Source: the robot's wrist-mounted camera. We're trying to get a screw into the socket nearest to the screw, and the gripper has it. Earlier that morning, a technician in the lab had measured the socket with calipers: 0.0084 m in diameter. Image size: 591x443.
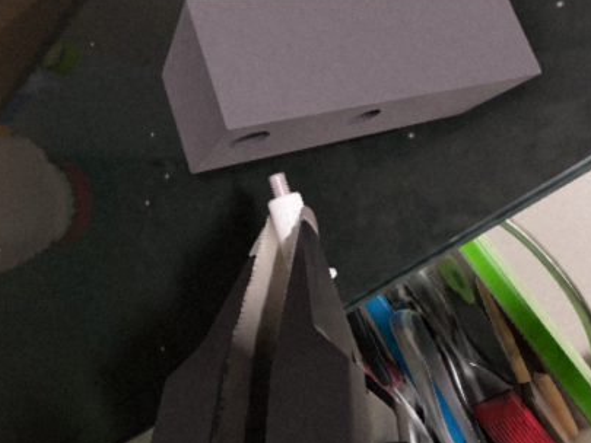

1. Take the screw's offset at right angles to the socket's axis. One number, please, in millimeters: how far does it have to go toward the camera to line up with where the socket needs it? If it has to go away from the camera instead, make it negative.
+7.9 mm
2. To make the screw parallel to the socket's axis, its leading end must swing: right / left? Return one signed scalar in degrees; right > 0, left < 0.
0
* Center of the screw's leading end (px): [275, 174]
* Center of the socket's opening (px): [249, 140]
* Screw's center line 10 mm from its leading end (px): [290, 219]
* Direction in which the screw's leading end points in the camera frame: [-0.31, -0.94, 0.14]
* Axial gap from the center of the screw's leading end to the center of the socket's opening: 6.8 mm
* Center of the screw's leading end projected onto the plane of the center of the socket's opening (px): [265, 144]
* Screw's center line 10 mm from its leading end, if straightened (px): [290, 219]
